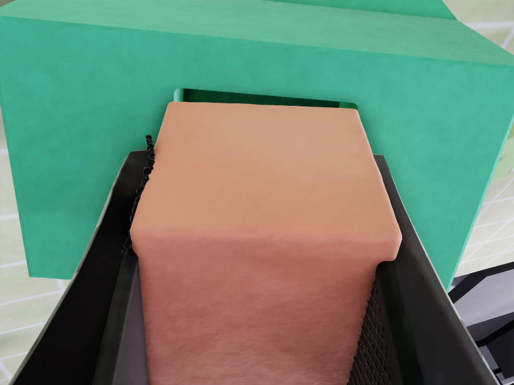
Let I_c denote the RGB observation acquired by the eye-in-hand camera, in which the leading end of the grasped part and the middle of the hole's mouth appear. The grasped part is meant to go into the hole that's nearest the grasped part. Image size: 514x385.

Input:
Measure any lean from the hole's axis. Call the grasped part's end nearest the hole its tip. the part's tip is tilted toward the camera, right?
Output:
yes
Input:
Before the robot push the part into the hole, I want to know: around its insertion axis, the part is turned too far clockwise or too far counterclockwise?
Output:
Too far counterclockwise
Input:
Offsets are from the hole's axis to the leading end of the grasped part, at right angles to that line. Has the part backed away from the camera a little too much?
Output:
No
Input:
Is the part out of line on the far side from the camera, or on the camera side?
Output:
On the camera side, 2.1 mm.
